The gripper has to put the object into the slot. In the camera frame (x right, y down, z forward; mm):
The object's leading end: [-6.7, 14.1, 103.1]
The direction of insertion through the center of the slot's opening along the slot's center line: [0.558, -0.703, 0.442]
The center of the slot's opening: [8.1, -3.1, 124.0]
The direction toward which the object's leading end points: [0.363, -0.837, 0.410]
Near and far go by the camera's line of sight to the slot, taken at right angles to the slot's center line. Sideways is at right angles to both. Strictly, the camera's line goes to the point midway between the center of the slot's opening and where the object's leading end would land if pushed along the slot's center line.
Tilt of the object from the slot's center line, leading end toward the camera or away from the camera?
toward

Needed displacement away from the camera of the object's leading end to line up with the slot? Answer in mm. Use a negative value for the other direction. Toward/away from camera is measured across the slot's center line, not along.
+8.8

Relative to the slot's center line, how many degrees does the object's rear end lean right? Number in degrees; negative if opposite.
+13.6
